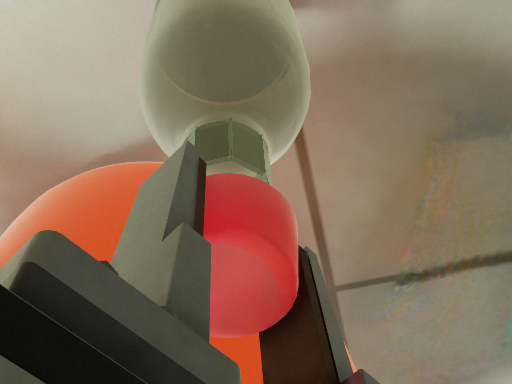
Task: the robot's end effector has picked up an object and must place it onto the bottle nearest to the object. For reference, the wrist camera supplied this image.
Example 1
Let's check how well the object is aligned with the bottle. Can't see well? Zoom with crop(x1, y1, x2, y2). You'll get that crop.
crop(120, 110, 350, 340)
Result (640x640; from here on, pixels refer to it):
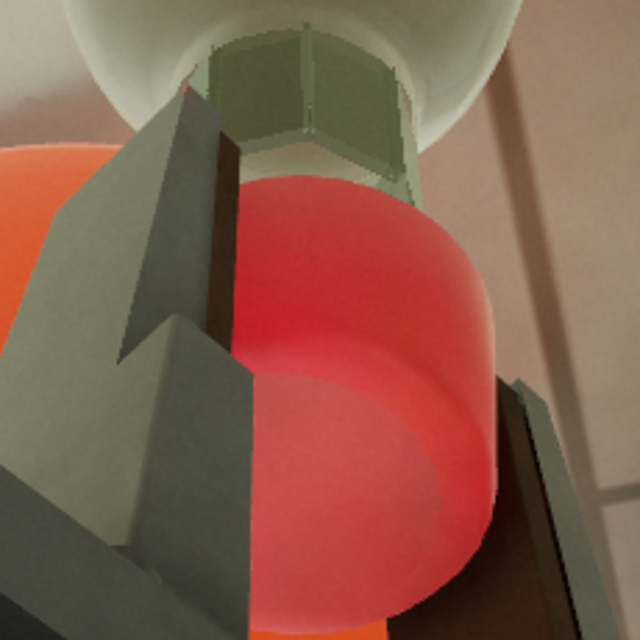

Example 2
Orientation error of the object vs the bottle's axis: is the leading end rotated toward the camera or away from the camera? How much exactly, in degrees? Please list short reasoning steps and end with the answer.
If it were straight, the object would be seen about 38° from end-on
It's seen about 36° from end-on
Its tail end leans 38 - 36 = 2° toward the camera, so its leading end points away from the camera
Answer: away, 2 degrees

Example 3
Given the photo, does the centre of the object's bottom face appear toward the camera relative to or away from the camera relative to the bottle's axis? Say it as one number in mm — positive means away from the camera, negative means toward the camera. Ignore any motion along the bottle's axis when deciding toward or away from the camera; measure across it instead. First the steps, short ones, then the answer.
Leading end at (311, 321), bottle at (291, 245)
Gap along the axis ≈ 14.6 mm
Pushed straight on, it lands at (310, 224)
Its miss has a component of 20.2 px toward the camera
Scale that way ≈ 8.77 px/mm
Offset = 20.2 / 8.77 = 2.3 mm
Answer: -2.3

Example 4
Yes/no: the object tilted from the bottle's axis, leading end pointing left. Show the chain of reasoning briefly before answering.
Leading end at (311, 321)
20 mm back along its center line: (288, 473)
If it were straight, that would be at (313, 483)
The difference has a component of 25.1 px left
At about 13.15 px/mm, that's 25.1 / 13.15 = 1.9 mm
Its tail end leans asin(1.9 / 20) = 5° that way, so its leading end points right
Answer: no
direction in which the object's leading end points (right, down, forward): [0.05, -0.53, 0.85]
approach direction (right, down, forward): [-0.04, -0.57, 0.82]
